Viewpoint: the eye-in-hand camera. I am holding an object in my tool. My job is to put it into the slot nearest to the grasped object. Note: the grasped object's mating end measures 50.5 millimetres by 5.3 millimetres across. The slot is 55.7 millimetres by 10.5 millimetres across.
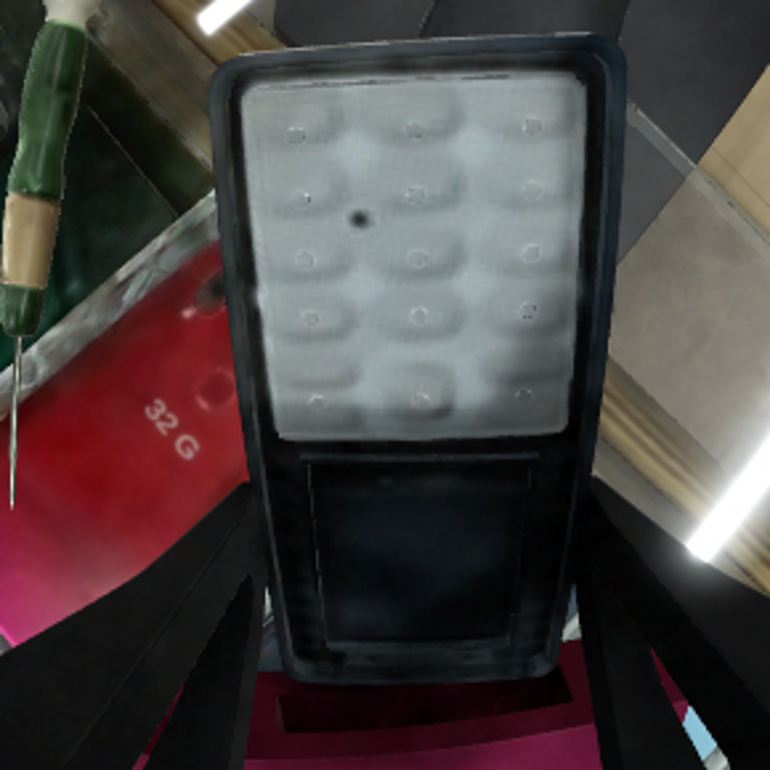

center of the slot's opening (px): (423, 704)
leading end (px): (419, 675)
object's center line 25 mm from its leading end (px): (418, 592)
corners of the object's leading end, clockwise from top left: (293, 662), (543, 657), (547, 678), (290, 683)
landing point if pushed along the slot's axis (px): (419, 691)

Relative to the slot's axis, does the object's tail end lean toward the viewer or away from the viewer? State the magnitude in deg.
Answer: toward, 7°

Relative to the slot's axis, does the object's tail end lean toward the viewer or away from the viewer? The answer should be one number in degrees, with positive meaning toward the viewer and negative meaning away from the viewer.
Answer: 7

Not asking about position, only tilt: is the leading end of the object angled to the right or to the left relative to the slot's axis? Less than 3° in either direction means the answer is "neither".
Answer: neither

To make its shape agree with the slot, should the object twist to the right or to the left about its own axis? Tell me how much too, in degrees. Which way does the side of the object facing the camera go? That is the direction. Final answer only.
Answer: right, 6°

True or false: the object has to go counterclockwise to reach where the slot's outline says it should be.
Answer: True.

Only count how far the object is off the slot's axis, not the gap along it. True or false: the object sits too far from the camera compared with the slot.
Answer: True
